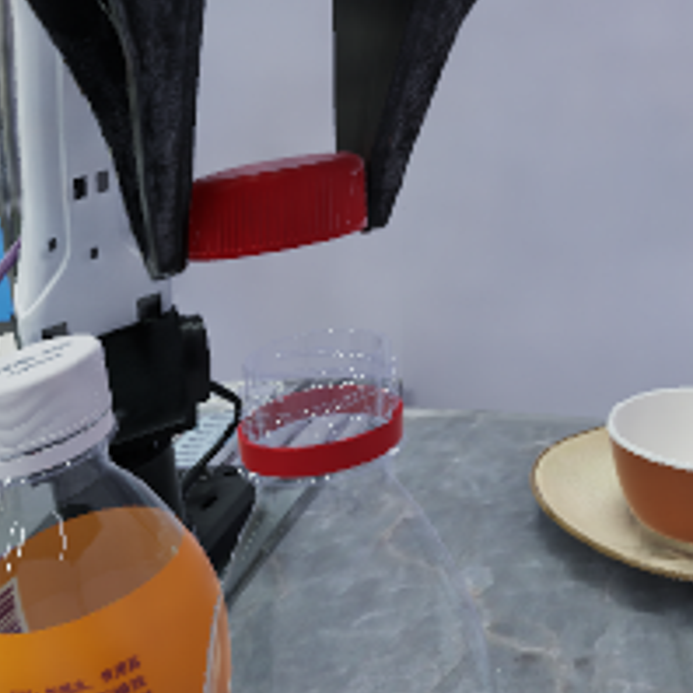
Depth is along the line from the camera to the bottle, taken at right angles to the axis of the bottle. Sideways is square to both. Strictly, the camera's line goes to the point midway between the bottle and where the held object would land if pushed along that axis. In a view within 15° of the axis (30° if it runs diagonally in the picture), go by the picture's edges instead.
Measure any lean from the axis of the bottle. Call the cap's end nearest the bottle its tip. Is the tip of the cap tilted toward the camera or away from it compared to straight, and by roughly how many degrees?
Toward the camera, 3.5°

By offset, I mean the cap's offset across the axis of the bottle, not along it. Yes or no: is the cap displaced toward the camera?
No

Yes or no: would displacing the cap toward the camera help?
Yes

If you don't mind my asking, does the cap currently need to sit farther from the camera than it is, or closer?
closer

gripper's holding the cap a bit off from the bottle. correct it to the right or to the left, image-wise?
to the right
